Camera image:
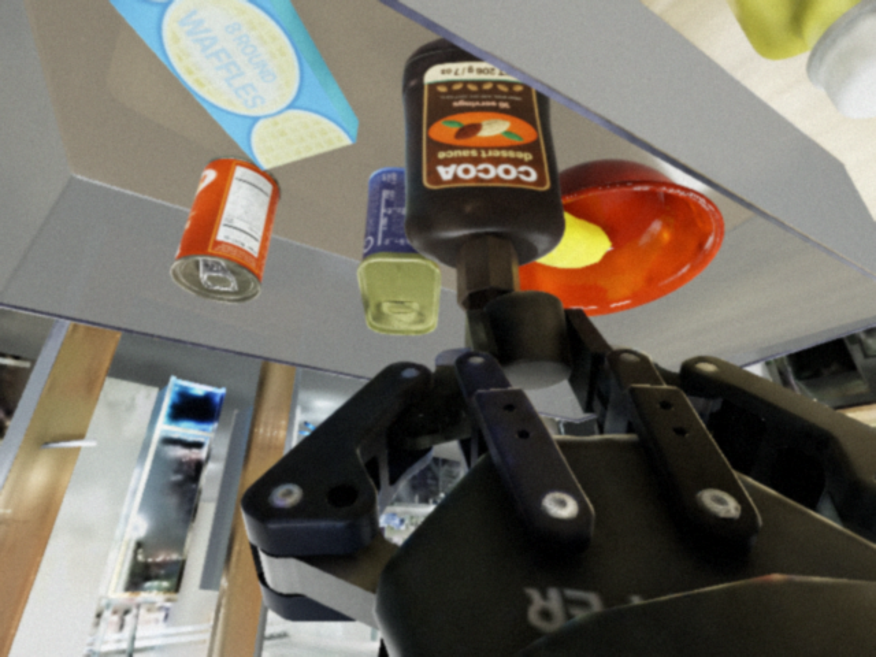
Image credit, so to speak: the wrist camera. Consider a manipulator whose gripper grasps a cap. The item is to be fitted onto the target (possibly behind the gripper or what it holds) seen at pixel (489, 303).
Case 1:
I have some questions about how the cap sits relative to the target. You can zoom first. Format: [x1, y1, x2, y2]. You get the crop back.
[430, 220, 630, 420]
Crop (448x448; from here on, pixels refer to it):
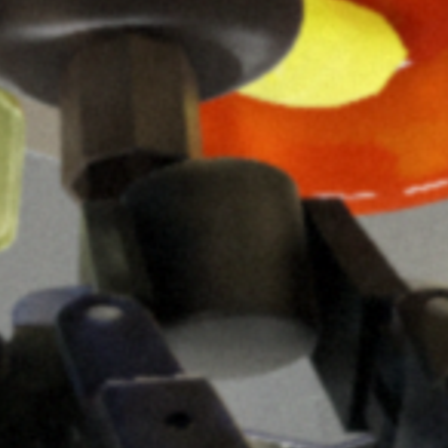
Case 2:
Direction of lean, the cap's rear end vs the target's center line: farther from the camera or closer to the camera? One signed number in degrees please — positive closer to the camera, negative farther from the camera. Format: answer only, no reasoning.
0.1
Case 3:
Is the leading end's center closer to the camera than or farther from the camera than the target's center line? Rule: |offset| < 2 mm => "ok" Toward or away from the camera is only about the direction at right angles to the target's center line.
closer
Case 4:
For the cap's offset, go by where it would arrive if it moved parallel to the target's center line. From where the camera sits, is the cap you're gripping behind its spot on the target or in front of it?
In front
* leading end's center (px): (205, 204)
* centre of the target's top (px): (133, 185)
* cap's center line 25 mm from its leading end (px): (221, 344)
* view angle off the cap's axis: 61.1 degrees
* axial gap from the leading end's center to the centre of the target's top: 8 mm
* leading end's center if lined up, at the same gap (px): (135, 224)
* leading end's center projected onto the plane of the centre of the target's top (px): (201, 164)
